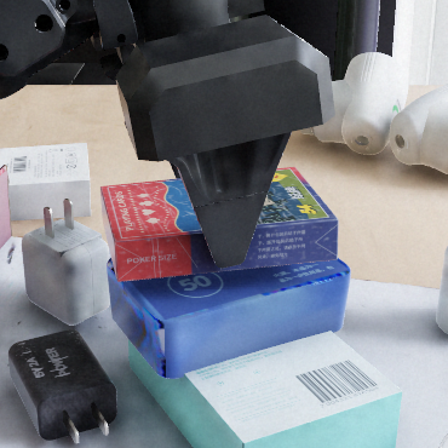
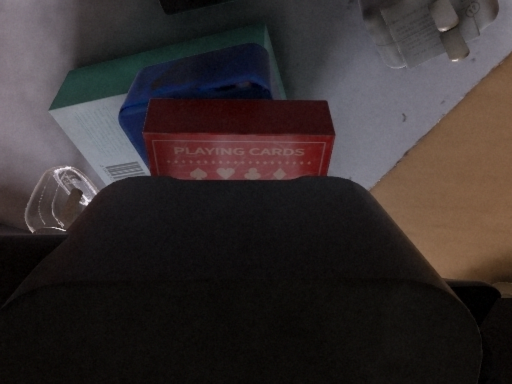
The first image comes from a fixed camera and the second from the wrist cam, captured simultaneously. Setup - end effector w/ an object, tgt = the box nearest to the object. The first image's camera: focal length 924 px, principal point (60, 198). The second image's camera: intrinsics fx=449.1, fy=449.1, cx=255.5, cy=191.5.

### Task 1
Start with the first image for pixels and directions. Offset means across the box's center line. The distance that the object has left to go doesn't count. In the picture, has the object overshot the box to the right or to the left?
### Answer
It has overshot to the left.
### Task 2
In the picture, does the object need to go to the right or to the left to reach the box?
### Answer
It needs to go to the right.
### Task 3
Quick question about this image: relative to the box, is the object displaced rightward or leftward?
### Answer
It's displaced leftward.
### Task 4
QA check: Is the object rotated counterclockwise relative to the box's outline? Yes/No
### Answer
No
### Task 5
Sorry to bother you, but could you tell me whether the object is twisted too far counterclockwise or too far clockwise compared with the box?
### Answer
Clockwise
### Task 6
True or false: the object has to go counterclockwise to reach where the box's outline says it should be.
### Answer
True.
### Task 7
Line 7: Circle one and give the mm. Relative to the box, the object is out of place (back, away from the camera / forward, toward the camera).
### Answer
Back, away from the camera, 5 mm
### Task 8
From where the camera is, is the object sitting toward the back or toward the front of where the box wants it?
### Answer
back
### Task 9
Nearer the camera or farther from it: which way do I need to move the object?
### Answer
Nearer the camera.
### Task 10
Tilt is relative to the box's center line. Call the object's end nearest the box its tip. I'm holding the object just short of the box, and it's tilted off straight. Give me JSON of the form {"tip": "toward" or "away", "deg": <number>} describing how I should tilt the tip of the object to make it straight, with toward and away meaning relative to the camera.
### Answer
{"tip": "away", "deg": 3}
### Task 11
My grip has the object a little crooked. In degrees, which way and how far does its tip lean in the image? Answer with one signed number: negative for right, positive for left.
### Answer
-2°
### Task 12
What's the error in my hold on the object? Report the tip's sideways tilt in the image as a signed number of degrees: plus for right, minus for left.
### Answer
2°
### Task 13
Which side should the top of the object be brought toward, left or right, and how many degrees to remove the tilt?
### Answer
Right, 2°
